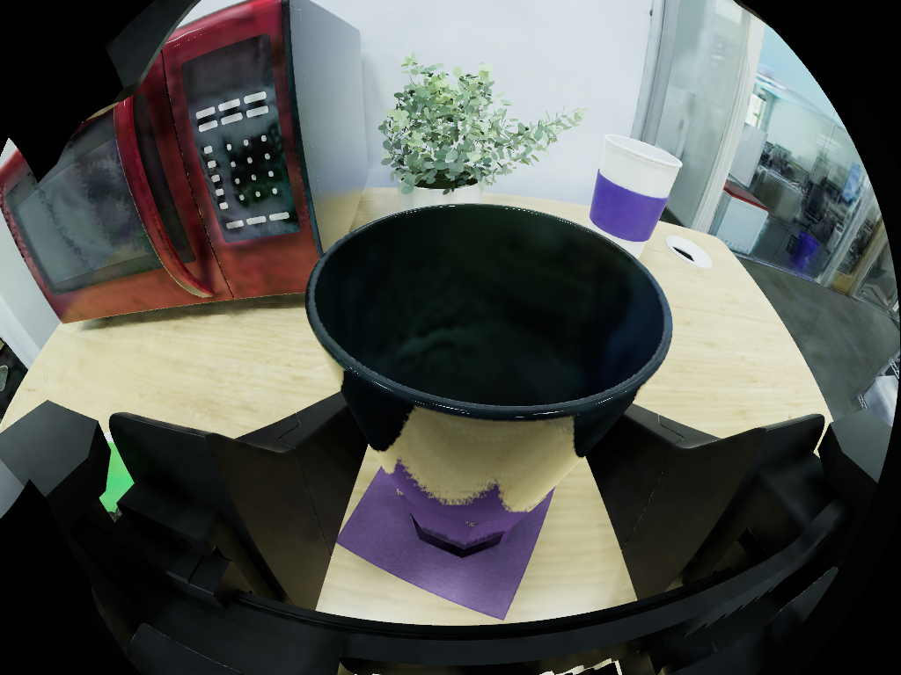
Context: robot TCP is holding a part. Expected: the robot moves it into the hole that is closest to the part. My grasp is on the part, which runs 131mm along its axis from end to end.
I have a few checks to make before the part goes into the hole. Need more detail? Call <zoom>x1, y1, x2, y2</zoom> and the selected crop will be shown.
<zoom>200, 100, 680, 580</zoom>
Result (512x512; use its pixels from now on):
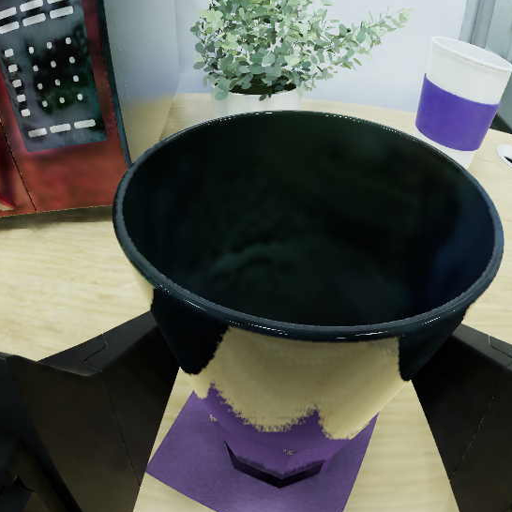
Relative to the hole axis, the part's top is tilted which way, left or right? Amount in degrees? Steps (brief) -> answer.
Bottom at [282, 425]
50 mm back along its center line: [289, 377]
If it were straight, that would be at [291, 391]
The difference has a component of 1.3 px left
At about 2.83 px/mm, that's 1.3 / 2.83 = 0.5 mm
Its top leans asin(0.5 / 50) = 1° that way, so its bottom points right
Answer: 1 degree left
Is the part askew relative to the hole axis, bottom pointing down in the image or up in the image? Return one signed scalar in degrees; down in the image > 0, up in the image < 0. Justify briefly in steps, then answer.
Bottom at [282, 425]
50 mm back along its center line: [289, 377]
If it were straight, that would be at [291, 391]
The difference has a component of 13.4 px up in the image
At about 2.59 px/mm, that's 13.4 / 2.59 = 5.2 mm
Its top leans asin(5.2 / 50) = 6° that way, so its bottom points down in the image
Answer: 6
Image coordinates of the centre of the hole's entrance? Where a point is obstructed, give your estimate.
[281, 427]
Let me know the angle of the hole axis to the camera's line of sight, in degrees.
15
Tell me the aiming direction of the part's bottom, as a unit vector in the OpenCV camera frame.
[-0.02, 0.74, 0.67]
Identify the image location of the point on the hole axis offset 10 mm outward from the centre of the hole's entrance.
[282, 422]
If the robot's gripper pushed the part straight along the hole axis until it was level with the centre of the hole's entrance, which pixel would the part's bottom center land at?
[281, 427]
